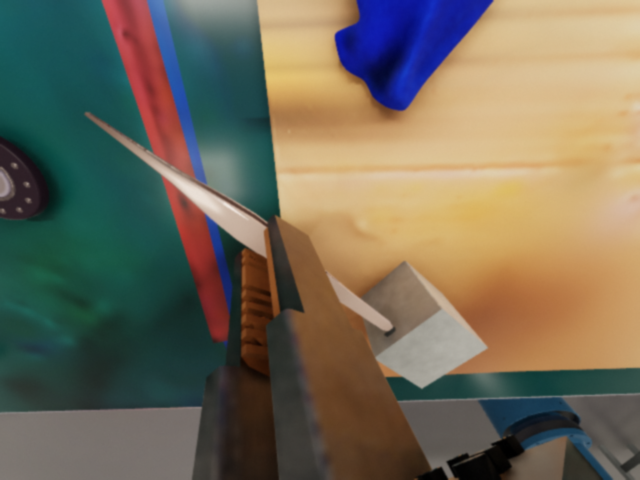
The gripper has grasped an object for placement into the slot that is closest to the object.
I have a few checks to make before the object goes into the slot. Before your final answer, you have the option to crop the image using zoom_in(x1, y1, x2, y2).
zoom_in(330, 260, 430, 360)
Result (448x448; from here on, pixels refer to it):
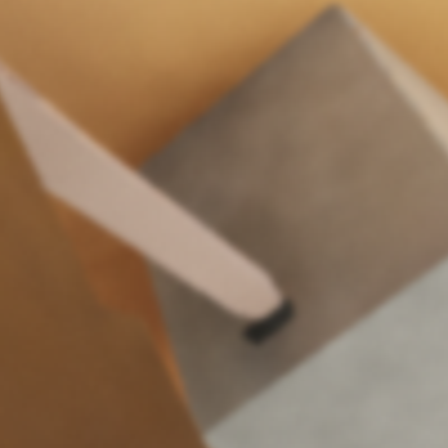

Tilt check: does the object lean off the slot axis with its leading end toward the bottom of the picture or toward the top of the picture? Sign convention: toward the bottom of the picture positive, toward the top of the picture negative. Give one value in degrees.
0

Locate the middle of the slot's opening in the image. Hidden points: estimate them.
(268, 324)

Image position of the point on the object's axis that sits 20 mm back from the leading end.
(146, 218)

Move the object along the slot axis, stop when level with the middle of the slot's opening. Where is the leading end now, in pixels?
(275, 311)

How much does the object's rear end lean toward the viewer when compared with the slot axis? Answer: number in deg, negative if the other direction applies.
+3

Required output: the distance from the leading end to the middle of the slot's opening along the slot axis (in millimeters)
1.4

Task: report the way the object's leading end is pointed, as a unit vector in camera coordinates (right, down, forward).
[0.73, 0.58, 0.36]
